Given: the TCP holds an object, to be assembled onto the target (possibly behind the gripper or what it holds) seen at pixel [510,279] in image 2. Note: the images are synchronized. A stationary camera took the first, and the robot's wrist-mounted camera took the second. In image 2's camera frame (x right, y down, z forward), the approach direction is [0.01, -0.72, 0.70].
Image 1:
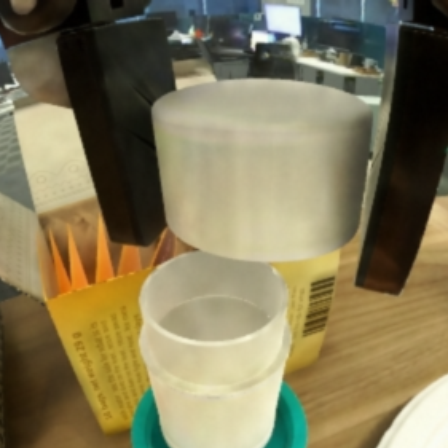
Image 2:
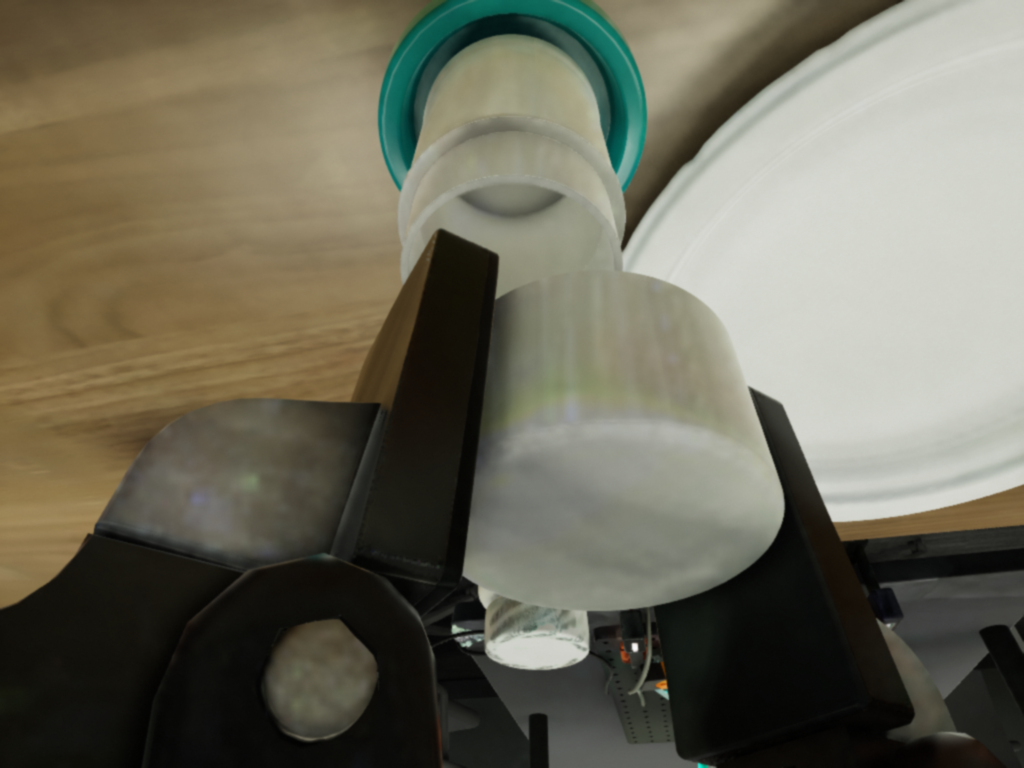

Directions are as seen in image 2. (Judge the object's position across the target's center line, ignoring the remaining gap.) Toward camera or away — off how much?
3 mm away from the camera.
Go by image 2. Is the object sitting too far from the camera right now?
Yes
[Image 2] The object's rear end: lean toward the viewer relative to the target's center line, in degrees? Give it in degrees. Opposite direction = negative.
0.3
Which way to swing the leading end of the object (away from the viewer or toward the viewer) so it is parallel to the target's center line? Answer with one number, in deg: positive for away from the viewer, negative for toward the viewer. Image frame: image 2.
-0.3
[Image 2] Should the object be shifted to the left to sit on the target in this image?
Yes
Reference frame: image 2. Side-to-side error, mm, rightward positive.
9 mm
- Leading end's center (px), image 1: (262, 208)
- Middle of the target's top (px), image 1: (213, 289)
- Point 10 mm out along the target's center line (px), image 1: (210, 246)
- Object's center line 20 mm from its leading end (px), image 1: (261, 92)
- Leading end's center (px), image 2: (587, 387)
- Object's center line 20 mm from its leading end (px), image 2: (601, 543)
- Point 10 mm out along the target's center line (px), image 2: (509, 328)
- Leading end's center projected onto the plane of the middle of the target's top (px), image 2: (577, 291)
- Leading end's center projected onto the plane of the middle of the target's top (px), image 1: (259, 289)
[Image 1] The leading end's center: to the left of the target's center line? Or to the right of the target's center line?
Right
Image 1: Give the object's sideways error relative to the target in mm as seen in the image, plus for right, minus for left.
+9 mm
